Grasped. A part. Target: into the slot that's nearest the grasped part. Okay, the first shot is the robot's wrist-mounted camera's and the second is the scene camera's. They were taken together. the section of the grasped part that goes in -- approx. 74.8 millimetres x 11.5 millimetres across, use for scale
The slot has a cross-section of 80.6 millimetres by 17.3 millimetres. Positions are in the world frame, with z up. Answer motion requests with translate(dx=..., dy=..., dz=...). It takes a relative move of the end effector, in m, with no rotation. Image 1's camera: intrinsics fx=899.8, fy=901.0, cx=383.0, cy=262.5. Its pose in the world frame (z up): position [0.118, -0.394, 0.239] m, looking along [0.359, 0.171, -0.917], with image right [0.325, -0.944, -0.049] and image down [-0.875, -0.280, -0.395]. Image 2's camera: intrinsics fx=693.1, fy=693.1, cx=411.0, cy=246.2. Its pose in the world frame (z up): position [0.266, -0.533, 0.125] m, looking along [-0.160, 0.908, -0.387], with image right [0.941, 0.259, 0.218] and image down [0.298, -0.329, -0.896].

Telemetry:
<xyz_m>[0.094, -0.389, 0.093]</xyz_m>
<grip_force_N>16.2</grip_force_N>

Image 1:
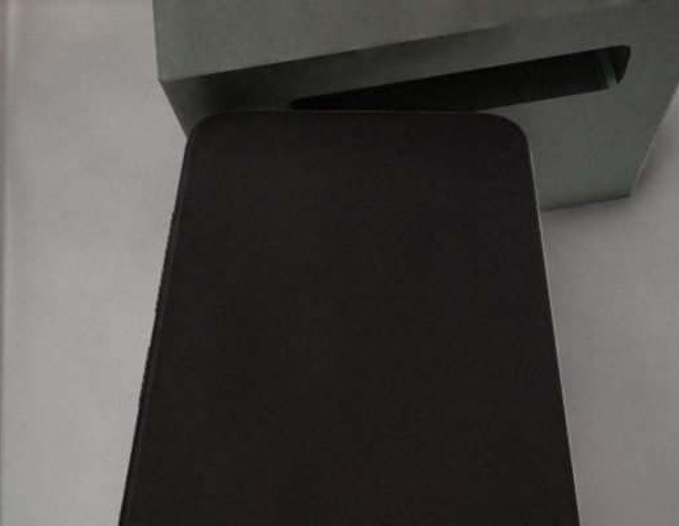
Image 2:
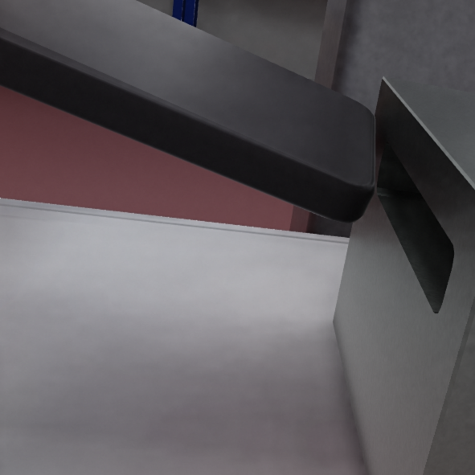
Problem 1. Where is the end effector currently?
[0.094, -0.389, 0.093]
